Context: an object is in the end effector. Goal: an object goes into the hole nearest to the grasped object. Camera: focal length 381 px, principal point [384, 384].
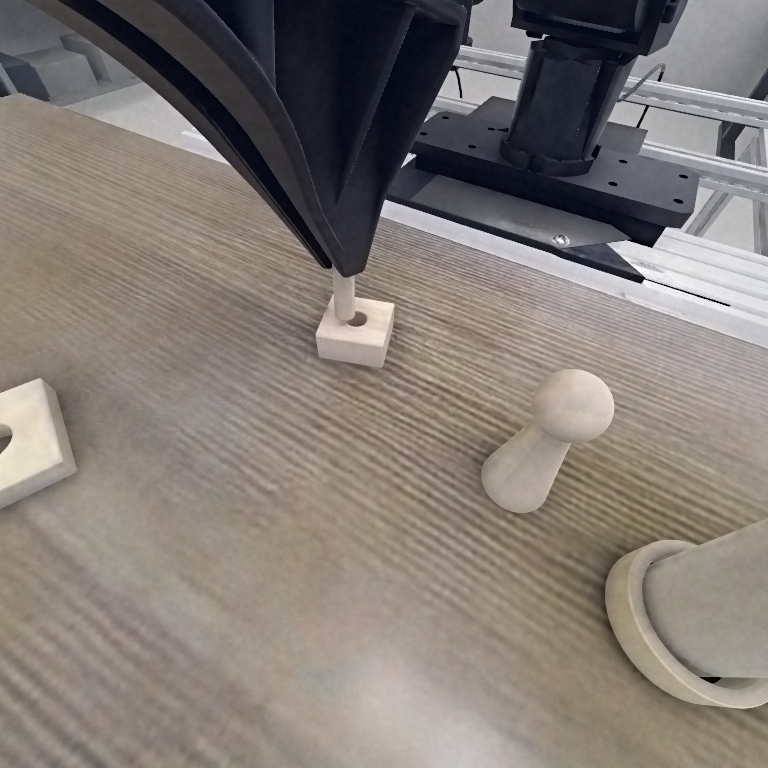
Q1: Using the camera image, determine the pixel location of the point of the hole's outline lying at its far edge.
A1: [355, 310]

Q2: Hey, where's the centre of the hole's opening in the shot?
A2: [356, 318]

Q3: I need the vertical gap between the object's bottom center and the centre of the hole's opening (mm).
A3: 3.5

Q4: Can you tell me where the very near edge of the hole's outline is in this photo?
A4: [356, 325]

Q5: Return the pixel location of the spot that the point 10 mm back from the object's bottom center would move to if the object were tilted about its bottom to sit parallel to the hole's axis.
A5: [343, 297]

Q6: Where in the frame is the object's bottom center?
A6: [344, 315]

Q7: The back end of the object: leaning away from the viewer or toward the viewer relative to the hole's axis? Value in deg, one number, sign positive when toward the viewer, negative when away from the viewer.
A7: -6.6

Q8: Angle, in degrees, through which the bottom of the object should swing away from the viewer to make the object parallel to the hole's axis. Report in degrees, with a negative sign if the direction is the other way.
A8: +6.6

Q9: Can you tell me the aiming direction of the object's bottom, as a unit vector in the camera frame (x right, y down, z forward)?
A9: [-0.05, 0.69, 0.72]

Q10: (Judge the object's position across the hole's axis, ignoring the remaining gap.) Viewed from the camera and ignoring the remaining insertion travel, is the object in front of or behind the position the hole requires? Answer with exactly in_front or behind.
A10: in_front

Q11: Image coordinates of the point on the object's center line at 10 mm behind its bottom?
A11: [344, 296]

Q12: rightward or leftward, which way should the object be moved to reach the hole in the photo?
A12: rightward

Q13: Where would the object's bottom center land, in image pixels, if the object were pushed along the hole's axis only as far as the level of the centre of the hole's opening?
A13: [345, 321]

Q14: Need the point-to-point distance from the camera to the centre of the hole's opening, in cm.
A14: 17.5 cm

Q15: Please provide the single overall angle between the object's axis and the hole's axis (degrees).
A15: 6.7
